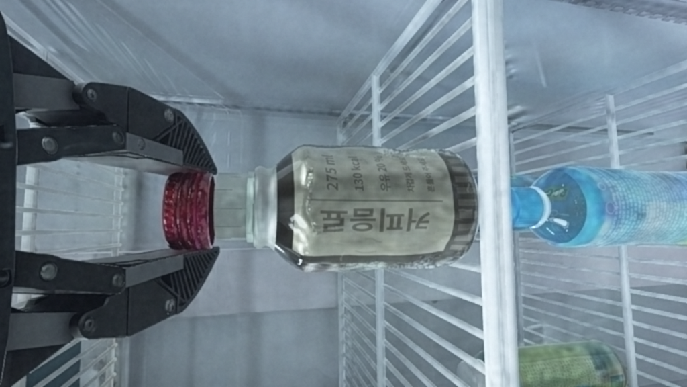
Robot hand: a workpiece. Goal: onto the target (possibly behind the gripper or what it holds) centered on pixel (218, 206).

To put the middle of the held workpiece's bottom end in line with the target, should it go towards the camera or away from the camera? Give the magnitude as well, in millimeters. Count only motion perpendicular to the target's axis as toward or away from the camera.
Hard to tell from this view: probably between 9 mm towards and 8 mm away. A closer look or another angle would help.
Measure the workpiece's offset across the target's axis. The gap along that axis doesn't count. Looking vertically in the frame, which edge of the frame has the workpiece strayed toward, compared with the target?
The bottom edge
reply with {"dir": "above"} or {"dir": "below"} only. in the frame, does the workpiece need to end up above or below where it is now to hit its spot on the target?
{"dir": "above"}
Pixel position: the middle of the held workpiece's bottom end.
(213, 210)
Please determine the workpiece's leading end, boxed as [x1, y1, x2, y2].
[208, 172, 216, 249]
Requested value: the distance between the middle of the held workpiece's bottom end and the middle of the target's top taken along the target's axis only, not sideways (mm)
3 mm
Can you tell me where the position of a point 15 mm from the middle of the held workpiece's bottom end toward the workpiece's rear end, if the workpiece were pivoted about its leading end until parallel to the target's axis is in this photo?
(180, 210)
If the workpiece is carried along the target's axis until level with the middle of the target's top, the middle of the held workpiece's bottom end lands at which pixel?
(218, 210)
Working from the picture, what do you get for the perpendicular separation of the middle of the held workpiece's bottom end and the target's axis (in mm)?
4 mm
